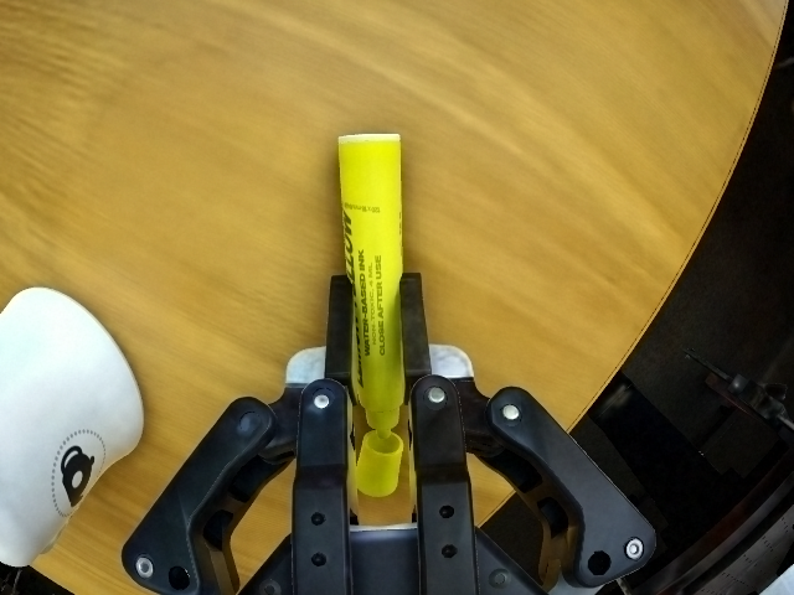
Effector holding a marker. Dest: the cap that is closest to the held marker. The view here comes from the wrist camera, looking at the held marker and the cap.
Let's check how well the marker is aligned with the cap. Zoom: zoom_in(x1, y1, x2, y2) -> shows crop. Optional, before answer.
zoom_in(320, 350, 450, 480)
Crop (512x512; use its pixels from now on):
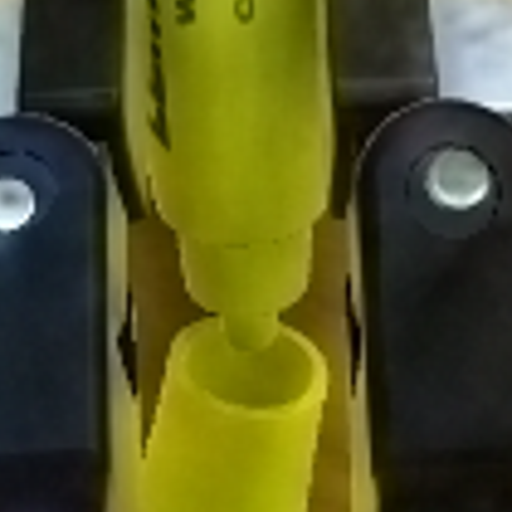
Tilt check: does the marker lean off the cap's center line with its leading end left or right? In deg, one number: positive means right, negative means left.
11
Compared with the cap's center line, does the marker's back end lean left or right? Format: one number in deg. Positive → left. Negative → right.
11
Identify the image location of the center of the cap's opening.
(249, 363)
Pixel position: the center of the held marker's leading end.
(251, 350)
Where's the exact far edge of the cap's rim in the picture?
(257, 324)
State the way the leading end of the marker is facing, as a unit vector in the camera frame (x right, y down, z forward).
[0.03, 0.94, 0.35]
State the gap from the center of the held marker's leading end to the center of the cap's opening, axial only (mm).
0 mm
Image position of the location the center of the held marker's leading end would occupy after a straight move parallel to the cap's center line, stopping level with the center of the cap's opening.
(251, 352)
